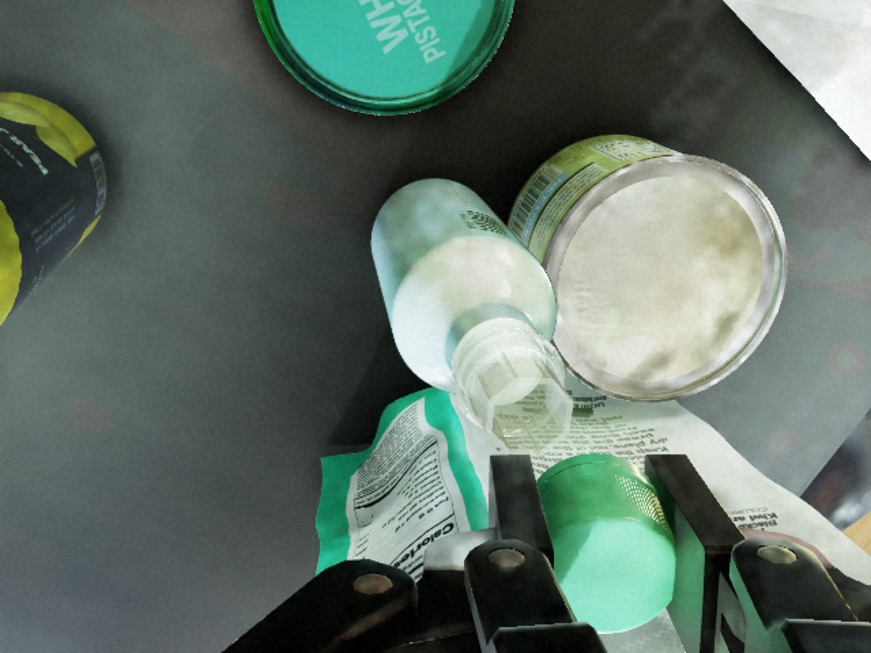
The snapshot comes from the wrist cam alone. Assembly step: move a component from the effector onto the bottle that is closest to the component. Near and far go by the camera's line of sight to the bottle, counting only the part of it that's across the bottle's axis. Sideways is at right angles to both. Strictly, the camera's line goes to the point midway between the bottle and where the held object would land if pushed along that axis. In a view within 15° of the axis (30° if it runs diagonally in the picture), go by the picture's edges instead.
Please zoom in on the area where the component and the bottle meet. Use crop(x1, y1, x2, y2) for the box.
crop(400, 293, 760, 653)
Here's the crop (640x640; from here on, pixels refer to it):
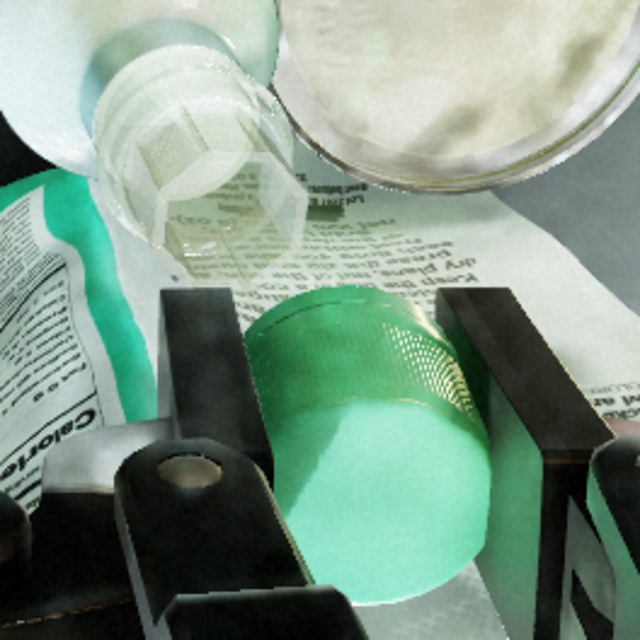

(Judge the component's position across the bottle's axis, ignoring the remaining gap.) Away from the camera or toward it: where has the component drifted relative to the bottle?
Away from it

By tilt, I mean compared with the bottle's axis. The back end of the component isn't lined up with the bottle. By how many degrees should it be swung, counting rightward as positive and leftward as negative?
+8°

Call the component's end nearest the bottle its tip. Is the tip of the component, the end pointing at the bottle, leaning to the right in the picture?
Yes

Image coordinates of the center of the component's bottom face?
[340, 386]

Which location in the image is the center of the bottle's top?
[230, 222]

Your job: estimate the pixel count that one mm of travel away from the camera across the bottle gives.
7.2

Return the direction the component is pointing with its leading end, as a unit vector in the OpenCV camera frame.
[0.01, -0.37, 0.93]

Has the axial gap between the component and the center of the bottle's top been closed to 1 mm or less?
no

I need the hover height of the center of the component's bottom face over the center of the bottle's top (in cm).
3.28

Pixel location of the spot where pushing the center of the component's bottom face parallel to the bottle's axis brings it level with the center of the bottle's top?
[261, 247]

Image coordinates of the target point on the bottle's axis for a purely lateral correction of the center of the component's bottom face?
[304, 358]

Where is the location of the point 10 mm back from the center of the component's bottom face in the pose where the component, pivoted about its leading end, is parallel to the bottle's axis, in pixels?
[370, 440]
